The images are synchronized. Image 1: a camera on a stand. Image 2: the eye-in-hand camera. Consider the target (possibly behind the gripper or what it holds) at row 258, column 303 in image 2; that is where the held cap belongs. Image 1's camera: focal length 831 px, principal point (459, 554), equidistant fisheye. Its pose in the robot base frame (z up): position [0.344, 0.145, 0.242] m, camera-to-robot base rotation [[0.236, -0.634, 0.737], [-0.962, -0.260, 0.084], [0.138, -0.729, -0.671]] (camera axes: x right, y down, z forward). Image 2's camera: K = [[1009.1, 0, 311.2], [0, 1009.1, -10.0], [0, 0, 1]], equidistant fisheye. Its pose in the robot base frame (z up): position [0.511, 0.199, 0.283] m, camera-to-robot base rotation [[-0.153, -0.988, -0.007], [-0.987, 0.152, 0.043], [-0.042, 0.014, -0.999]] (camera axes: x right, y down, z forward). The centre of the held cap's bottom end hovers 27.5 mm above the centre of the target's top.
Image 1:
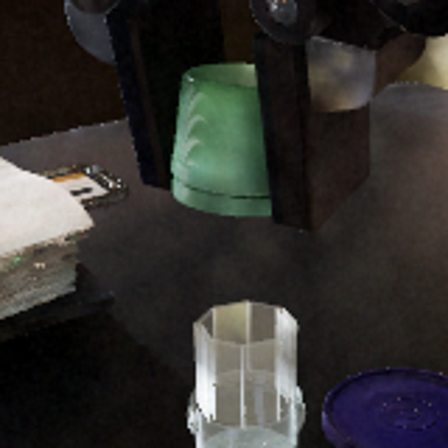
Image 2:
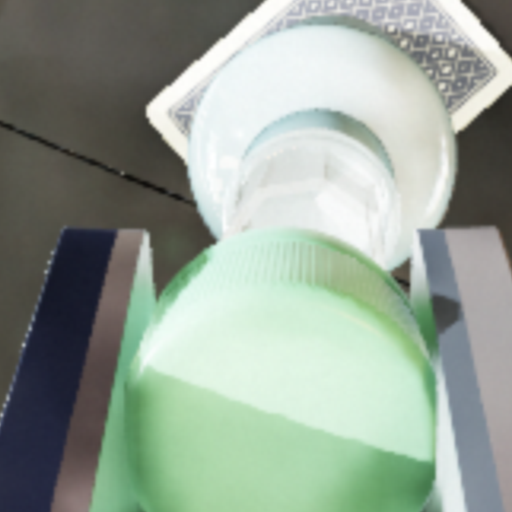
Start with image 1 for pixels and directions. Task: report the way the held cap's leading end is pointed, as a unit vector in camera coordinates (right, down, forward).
[-0.21, 0.73, 0.65]
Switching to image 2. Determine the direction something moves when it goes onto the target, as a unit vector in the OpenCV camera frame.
[0.04, -0.01, 1.00]
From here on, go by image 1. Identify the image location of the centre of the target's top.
(245, 323)
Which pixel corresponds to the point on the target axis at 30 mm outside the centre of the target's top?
(248, 179)
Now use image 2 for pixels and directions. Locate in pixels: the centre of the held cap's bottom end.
(283, 351)
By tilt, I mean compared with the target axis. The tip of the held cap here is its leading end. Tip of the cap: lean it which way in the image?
Right
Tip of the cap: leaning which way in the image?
Left
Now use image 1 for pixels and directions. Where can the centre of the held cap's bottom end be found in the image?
(240, 194)
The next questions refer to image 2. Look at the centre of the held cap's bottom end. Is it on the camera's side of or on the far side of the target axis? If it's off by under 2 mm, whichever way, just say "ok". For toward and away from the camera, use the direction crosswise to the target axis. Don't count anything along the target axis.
ok
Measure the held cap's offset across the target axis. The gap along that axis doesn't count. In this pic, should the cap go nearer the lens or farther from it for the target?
Nearer
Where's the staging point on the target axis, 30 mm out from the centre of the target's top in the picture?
(287, 346)
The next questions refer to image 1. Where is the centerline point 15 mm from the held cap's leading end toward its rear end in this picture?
(249, 115)
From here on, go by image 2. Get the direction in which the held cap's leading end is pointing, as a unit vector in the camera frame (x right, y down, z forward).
[-0.02, 0.04, 1.00]
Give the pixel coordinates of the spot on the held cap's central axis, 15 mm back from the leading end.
(282, 409)
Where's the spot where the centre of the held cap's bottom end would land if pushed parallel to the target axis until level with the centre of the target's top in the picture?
(299, 270)
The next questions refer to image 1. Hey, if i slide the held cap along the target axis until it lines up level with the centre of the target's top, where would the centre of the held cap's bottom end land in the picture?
(239, 325)
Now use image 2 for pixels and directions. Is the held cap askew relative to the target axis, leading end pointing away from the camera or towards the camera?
away
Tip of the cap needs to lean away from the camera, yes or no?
No
